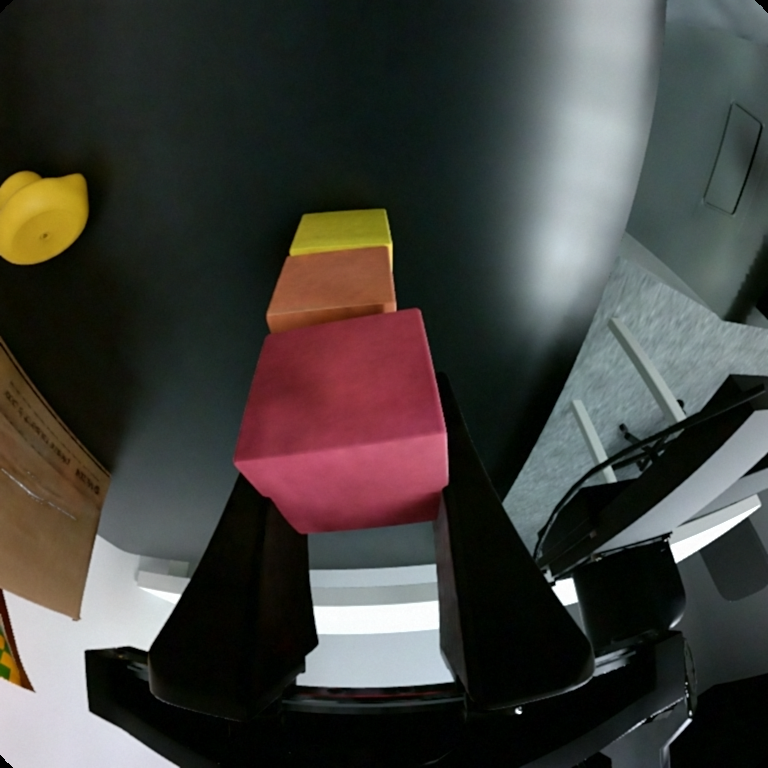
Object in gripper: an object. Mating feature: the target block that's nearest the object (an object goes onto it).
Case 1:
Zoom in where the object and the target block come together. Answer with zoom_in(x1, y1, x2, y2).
zoom_in(200, 180, 530, 510)
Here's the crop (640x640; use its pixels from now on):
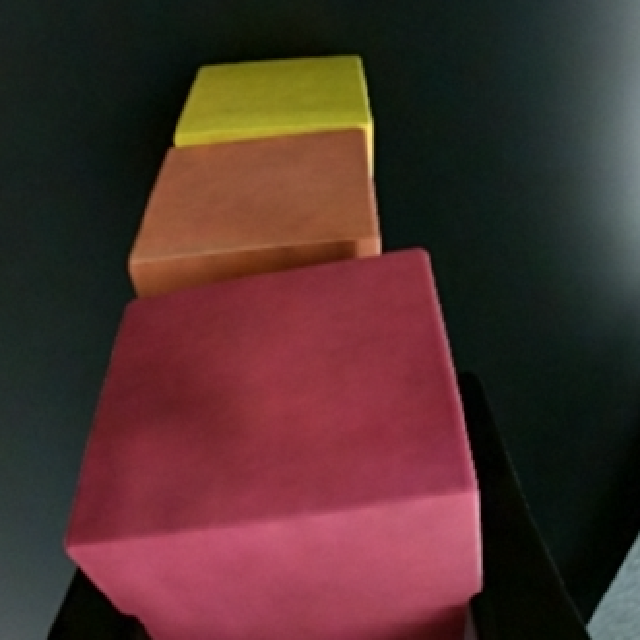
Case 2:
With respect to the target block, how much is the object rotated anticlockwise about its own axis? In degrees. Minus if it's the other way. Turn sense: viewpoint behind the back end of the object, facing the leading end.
6
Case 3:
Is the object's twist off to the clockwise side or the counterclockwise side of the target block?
counterclockwise
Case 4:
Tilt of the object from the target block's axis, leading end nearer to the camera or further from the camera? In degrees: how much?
0°
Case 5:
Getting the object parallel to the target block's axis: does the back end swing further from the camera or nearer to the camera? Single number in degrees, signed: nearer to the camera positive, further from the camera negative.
0
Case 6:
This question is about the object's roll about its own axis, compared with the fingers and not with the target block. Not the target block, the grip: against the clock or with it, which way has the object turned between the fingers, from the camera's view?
against
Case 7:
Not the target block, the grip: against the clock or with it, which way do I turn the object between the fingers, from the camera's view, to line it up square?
with
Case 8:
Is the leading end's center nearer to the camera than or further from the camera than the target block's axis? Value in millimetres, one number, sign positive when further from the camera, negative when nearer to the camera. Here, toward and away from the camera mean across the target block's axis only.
-5.5
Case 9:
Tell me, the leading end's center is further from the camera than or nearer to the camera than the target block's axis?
Nearer
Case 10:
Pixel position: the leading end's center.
(302, 373)
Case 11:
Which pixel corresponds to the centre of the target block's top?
(268, 346)
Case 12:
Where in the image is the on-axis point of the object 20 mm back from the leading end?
(301, 498)
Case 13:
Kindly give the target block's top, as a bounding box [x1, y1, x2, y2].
[122, 236, 390, 433]
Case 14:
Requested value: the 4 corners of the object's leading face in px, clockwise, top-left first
(125, 297), (425, 243), (448, 437), (212, 470)
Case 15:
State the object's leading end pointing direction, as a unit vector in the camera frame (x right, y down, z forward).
[-0.05, -0.72, 0.69]
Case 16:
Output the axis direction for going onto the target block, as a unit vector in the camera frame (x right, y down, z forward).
[-0.05, -0.73, 0.68]
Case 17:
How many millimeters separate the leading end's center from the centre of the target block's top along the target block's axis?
11.1 mm
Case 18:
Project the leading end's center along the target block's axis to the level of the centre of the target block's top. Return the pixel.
(302, 319)
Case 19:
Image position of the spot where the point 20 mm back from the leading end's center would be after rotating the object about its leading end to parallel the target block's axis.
(302, 499)
